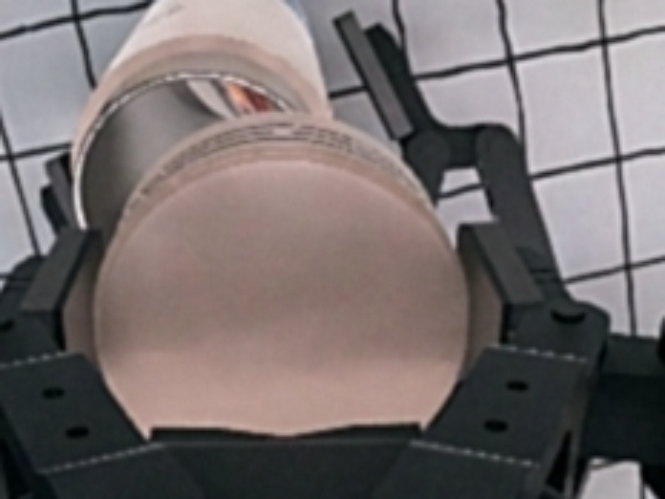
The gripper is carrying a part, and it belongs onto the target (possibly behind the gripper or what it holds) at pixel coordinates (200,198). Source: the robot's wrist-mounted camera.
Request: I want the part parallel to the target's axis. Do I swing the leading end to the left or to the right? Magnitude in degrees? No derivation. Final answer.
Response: 0°
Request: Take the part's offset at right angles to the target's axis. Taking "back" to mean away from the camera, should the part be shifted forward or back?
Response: forward
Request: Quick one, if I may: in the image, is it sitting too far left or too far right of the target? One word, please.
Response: right
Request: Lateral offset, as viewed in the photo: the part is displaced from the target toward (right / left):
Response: Right
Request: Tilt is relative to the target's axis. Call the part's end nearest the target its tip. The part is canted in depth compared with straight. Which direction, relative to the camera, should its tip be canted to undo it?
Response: Toward the camera
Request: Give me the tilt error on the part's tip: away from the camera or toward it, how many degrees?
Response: Away from the camera, 3°
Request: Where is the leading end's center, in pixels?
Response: (279, 274)
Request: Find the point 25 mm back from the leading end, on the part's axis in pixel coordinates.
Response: (281, 328)
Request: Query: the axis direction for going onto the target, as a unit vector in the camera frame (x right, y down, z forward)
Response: [0.00, -0.21, 0.98]
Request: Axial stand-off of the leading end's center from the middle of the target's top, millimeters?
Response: 26 mm
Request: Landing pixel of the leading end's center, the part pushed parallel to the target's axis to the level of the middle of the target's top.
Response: (277, 225)
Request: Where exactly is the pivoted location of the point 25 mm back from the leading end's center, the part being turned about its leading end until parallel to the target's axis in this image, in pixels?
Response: (282, 334)
